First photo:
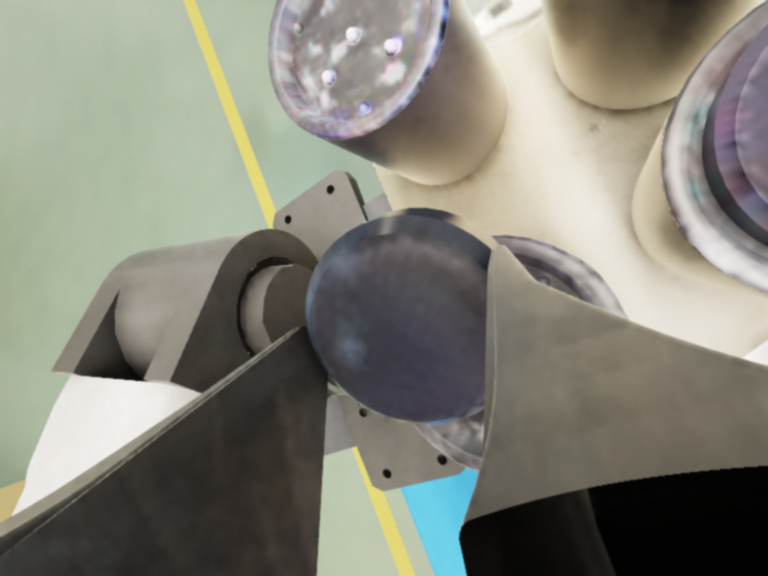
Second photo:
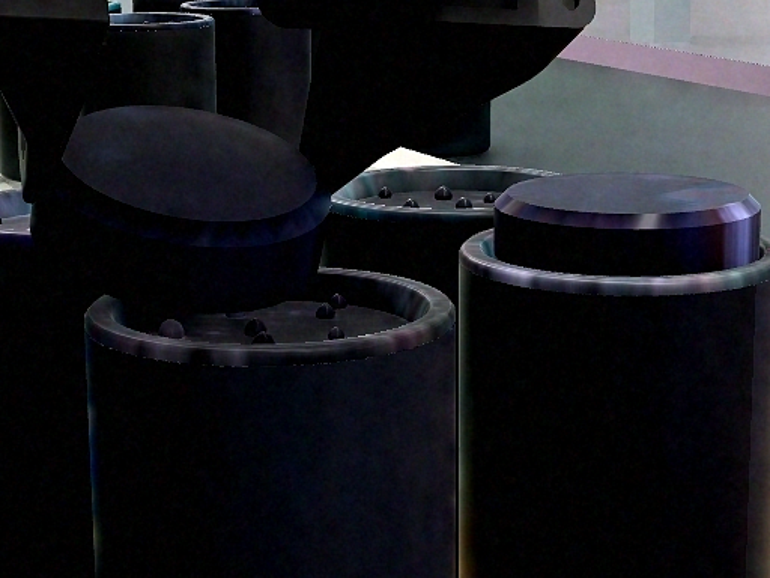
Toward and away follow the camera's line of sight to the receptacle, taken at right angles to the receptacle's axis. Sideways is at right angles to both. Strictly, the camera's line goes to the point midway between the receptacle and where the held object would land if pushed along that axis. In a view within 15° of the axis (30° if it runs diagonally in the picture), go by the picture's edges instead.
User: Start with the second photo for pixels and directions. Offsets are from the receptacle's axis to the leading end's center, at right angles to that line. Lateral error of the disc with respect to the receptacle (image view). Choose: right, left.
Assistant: Left

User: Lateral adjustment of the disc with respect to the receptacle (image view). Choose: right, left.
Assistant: Right

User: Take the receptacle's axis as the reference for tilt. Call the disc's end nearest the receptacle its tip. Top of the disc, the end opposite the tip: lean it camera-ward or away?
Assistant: Away

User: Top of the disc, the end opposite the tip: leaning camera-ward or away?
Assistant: Camera-ward

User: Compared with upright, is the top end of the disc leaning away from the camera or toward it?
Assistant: toward

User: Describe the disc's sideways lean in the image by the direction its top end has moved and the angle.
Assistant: Right, 10.0°

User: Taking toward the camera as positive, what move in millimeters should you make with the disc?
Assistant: 16 mm
